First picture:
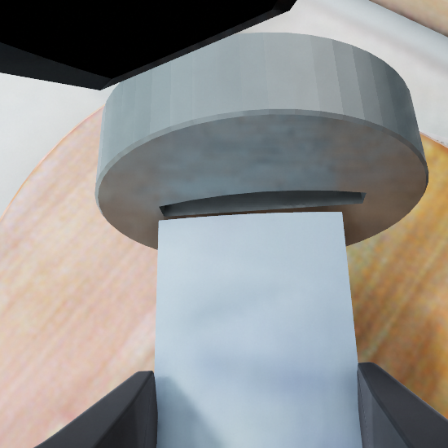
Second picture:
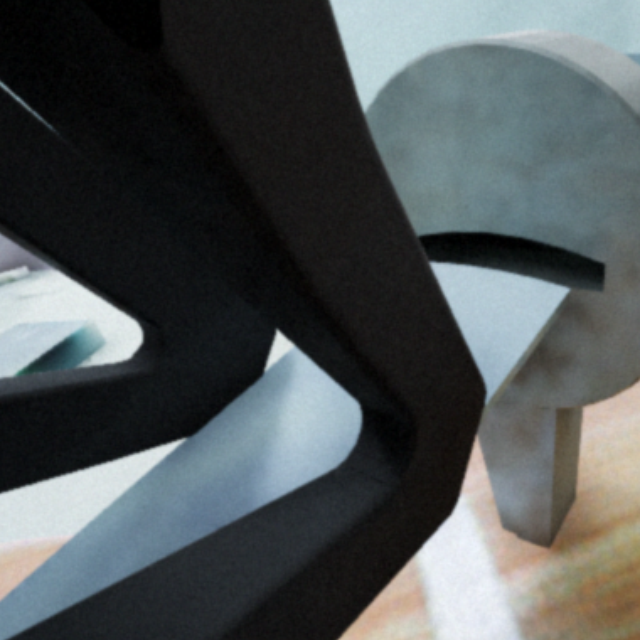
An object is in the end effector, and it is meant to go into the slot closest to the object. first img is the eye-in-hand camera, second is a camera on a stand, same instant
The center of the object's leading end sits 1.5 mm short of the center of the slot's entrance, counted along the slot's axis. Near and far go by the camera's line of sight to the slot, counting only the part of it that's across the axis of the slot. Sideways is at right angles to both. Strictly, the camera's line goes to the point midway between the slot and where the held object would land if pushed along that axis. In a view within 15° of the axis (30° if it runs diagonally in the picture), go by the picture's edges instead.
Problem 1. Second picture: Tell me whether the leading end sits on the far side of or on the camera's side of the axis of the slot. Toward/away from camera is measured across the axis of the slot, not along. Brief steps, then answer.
The second picture: leading end at [473, 274], slot at [488, 255]
The first picture: leading end at [250, 216], slot at [262, 201]
Let g be the gap along the axis, d the offset away from the second picture's camera, and s the offset downward in the second picture
s ≈ 1.0 mm
In the second picture it looks 4.0 mm out along the axis: 0.63 g + 0.78 d - 0.01 s = 4.0
In the first picture it looks 2.7 mm out along the axis: 0.91 g + 0.26 d + 0.34 s = 2.7
Solving: g = 1.5 mm, d = 4.0 mm
=> Far side

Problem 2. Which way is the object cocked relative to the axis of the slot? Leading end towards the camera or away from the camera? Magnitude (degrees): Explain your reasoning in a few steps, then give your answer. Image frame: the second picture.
Leading end at [473, 274]
30 mm back along its center line: [352, 401]
If it were straight, that would be at [345, 375]
The difference has a component of 12.9 px away from the camera
At about 4.09 px/mm, that's 12.9 / 4.09 = 3.2 mm
Its tail end leans asin(3.2 / 30) = 6° that way, so its leading end points towards the camera
=> Towards, 6°

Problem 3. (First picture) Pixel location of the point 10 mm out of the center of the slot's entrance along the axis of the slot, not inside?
[266, 253]

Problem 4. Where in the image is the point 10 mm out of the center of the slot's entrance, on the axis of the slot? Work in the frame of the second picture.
[454, 281]

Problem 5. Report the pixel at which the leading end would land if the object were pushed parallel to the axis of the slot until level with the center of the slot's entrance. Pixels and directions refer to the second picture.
[477, 271]

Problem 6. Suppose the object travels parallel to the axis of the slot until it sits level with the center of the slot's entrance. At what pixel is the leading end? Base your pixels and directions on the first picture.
[249, 209]

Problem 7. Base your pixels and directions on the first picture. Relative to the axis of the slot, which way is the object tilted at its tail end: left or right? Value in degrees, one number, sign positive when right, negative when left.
-1

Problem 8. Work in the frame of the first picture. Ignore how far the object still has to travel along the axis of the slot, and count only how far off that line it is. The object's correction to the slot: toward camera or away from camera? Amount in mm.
Toward camera, 3.2 mm.

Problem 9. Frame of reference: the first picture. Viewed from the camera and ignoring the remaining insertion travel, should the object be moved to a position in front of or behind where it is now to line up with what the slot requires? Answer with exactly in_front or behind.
in_front
